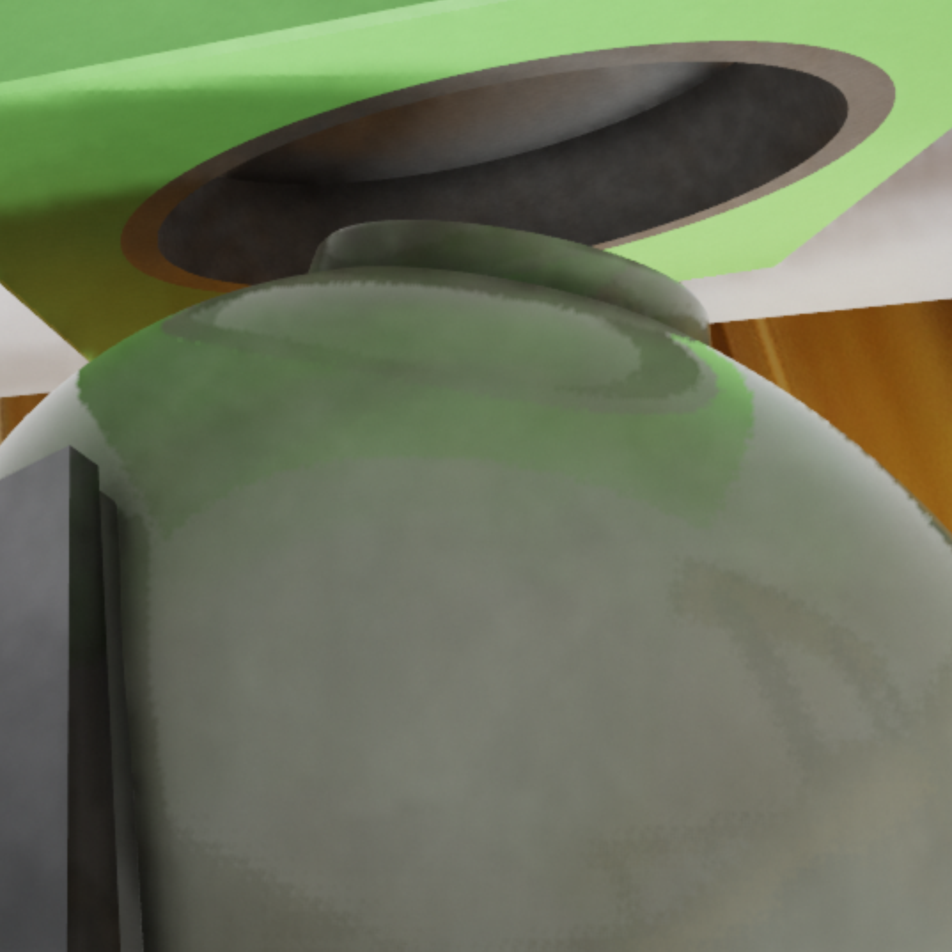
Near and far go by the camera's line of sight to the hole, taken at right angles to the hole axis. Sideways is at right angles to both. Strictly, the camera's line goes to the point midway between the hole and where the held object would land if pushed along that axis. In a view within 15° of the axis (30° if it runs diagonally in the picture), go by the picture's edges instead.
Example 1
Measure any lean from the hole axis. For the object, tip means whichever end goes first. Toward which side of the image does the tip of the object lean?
Right
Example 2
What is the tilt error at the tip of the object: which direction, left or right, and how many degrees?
Right, 21°
